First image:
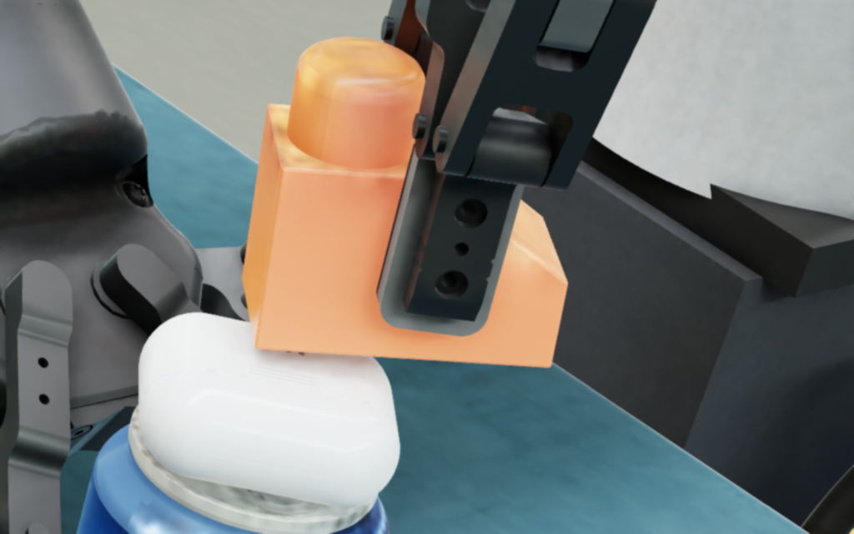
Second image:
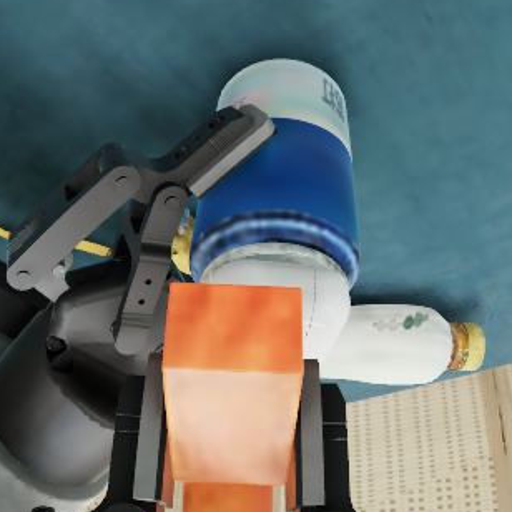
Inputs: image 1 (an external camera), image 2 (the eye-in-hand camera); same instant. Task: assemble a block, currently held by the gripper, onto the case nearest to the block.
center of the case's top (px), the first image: [281, 363]
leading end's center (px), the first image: [394, 323]
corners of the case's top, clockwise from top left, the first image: [181, 303], [374, 344], [385, 425], [183, 383]
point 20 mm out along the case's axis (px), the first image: [307, 277]
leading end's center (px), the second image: [235, 333]
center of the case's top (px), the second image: [272, 350]
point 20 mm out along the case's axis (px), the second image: [271, 407]
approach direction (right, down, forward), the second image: [0.03, -0.87, 0.50]
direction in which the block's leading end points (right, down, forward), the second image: [0.02, -0.92, 0.38]
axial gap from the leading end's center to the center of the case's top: 7.2 mm
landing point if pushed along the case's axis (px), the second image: [236, 311]
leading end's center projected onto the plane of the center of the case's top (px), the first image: [385, 353]

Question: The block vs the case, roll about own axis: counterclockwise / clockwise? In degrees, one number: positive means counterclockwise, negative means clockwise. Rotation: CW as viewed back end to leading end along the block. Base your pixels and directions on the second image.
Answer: 3.7

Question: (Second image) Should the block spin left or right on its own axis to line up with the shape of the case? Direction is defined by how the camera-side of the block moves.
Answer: right

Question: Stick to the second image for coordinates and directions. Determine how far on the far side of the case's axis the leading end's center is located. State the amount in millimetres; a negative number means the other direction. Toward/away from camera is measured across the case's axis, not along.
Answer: -24.1

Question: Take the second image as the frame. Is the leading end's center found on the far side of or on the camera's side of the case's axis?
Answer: camera's side

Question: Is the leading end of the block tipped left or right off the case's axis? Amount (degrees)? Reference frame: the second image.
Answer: left, 0.6°

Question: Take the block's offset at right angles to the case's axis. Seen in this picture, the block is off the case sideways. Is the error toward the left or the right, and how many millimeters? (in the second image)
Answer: Toward the left, 11.5 mm

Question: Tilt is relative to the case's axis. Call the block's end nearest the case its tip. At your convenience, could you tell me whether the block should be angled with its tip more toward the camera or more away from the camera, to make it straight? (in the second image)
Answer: Away
